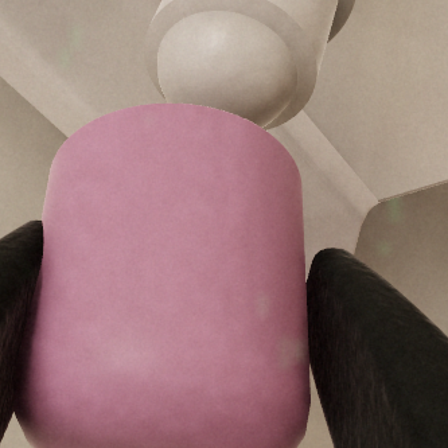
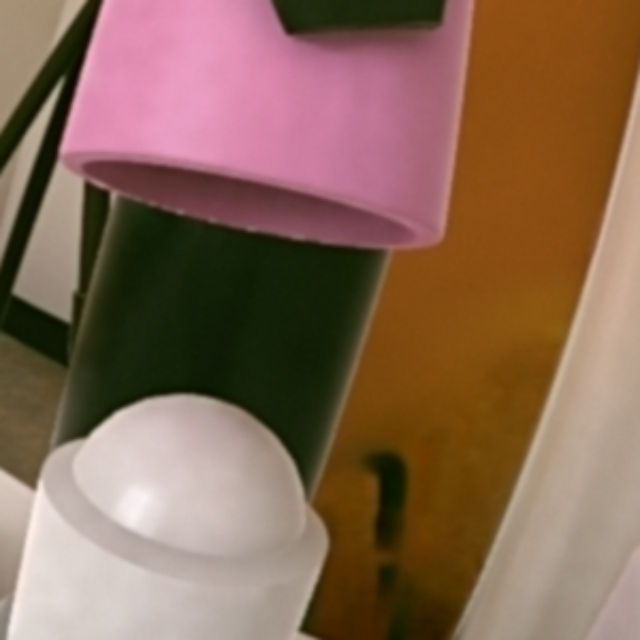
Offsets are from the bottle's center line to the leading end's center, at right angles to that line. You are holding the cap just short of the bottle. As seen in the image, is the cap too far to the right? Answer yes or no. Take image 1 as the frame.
No
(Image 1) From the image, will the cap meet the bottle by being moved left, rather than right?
No
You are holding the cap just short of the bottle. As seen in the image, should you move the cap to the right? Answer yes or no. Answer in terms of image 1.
Yes
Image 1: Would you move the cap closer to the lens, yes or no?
No
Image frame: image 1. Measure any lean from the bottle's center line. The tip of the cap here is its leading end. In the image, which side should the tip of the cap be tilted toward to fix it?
Right
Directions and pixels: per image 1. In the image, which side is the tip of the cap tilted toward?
Left
